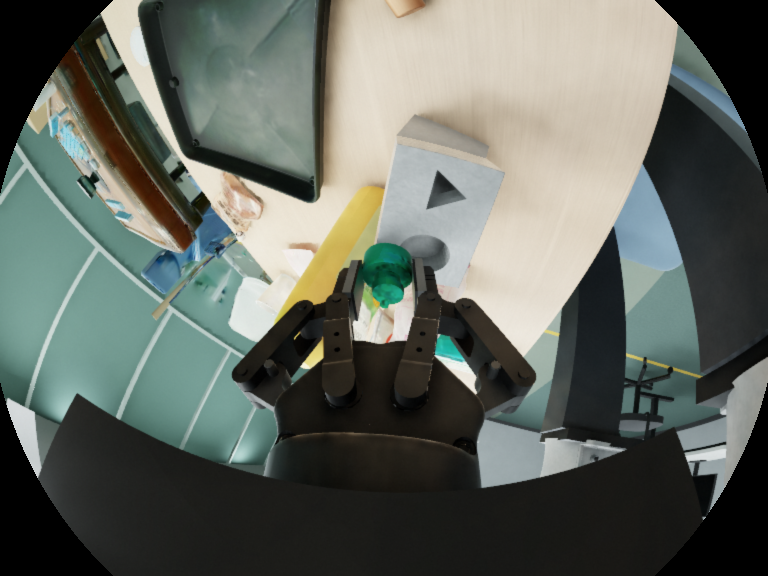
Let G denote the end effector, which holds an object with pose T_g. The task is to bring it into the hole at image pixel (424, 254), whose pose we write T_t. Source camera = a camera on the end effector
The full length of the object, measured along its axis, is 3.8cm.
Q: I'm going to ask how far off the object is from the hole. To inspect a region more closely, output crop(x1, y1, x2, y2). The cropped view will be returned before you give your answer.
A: crop(300, 190, 480, 370)
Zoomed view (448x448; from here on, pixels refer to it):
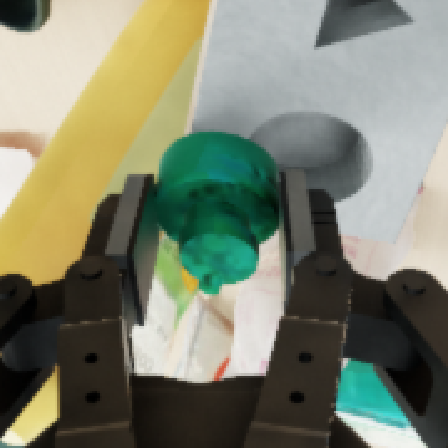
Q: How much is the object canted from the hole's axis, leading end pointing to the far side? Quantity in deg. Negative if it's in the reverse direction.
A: -3
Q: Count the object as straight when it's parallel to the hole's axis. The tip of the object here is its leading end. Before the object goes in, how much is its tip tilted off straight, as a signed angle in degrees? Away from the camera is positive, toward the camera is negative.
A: -3°
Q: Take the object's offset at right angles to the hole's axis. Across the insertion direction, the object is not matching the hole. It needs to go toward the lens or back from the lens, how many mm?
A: Back from the lens, 3 mm.
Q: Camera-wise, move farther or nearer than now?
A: Farther
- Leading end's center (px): [219, 173]
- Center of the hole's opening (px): [309, 161]
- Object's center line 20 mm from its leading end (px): [219, 218]
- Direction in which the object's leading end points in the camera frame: [0.02, -0.67, 0.74]
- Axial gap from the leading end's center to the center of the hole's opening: 9 mm
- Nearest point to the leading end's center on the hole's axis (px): [312, 177]
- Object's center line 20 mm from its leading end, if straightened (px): [218, 215]
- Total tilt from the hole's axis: 3°
